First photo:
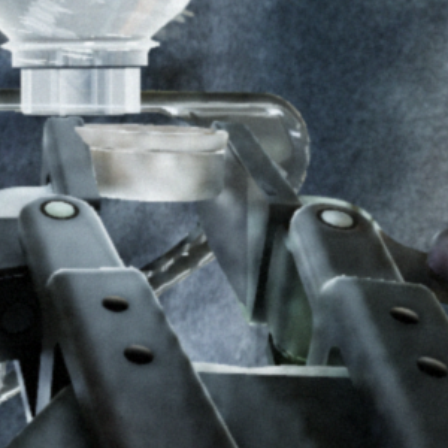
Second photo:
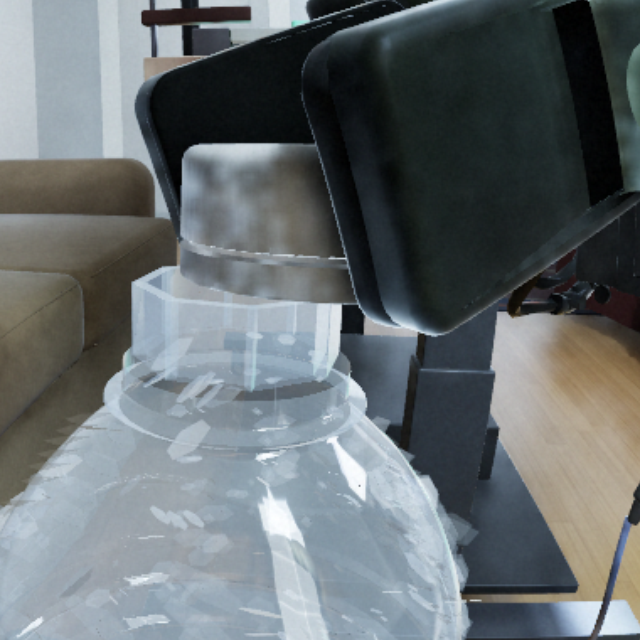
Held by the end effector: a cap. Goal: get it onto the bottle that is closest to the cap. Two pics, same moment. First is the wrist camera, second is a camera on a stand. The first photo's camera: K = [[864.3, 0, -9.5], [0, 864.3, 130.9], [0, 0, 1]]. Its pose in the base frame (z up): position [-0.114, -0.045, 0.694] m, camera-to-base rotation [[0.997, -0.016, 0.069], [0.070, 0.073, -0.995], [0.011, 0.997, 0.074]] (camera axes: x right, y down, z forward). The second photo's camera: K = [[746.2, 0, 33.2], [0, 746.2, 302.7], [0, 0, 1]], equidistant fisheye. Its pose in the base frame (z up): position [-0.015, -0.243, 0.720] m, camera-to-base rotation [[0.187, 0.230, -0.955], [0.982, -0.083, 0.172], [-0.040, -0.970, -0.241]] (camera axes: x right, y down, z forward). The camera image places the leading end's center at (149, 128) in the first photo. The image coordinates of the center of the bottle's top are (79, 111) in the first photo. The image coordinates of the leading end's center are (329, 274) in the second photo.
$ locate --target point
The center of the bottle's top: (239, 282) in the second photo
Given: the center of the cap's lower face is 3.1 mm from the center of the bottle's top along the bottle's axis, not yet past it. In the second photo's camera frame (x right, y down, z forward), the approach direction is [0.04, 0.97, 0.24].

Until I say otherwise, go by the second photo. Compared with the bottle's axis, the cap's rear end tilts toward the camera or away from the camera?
away
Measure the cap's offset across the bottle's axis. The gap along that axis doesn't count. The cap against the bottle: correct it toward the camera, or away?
away
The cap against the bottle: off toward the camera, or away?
toward the camera
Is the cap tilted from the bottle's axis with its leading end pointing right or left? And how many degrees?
right, 1°
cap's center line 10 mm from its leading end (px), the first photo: (147, 181)
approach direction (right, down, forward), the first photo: [-0.01, -1.00, -0.07]
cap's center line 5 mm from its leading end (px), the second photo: (330, 220)
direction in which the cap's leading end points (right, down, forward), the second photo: [0.04, 0.98, 0.20]
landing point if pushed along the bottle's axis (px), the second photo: (327, 306)
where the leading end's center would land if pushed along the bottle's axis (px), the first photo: (149, 111)
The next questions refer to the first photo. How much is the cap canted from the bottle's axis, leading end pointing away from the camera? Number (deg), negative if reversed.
1
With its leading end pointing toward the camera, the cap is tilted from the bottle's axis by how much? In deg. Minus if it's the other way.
-1
